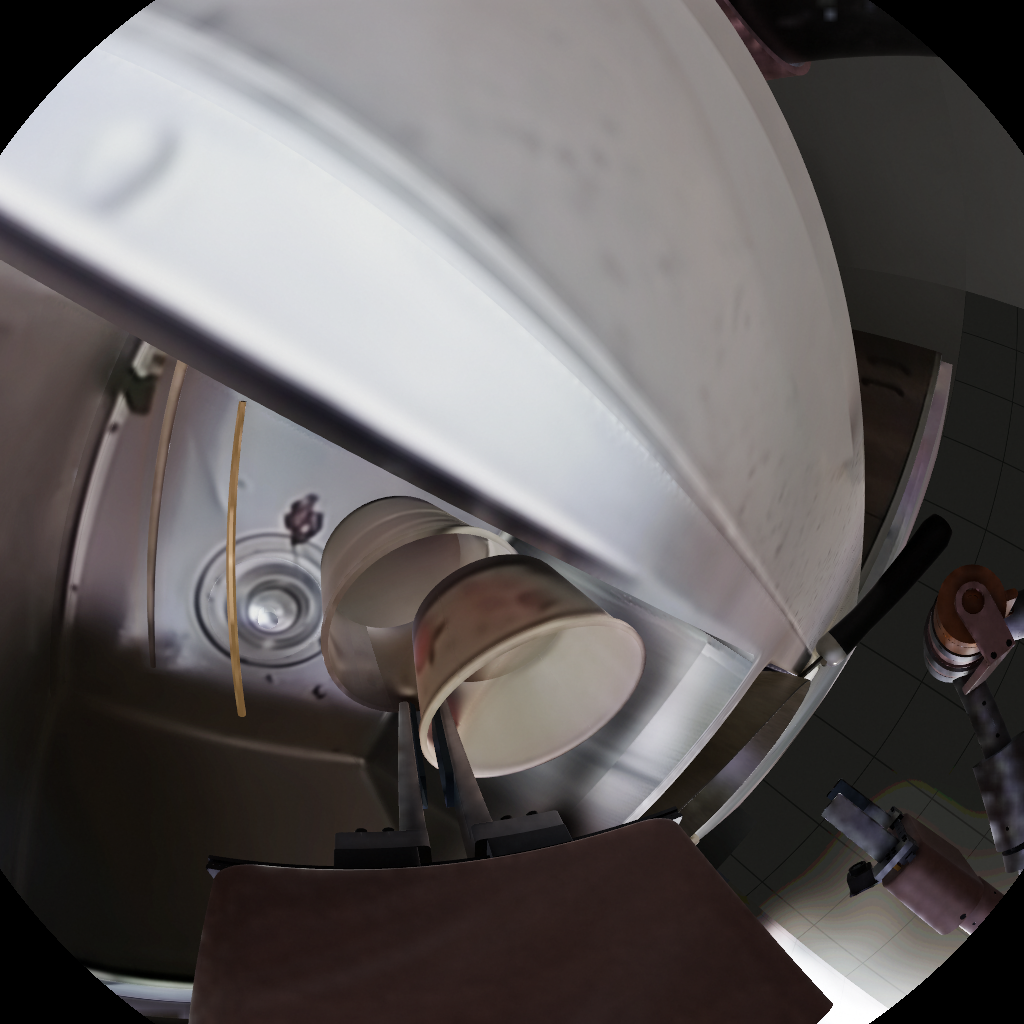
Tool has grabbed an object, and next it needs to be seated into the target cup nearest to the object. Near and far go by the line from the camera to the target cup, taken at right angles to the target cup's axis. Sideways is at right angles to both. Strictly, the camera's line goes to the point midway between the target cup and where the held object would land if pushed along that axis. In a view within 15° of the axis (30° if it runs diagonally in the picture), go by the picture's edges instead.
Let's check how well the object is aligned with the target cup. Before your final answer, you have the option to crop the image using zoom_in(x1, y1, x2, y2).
zoom_in(280, 410, 720, 850)
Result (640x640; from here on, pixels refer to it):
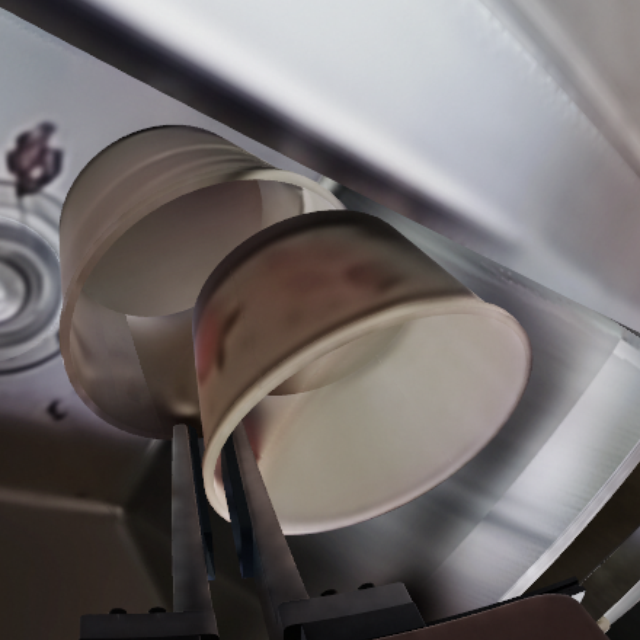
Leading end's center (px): [308, 308]
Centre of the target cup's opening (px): [226, 323]
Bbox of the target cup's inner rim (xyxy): [70, 180, 359, 434]
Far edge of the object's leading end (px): [348, 366]
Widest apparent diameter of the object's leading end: 236 px
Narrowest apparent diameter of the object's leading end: 161 px
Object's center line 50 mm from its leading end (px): [361, 405]
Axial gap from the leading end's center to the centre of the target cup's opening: 13 mm
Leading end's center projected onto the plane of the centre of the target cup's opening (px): [293, 290]
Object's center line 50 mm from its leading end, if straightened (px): [382, 391]

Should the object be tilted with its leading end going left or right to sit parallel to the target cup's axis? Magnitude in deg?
Left, 10°

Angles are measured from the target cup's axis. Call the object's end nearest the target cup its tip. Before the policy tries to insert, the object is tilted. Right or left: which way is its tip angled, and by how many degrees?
Right, 10 degrees
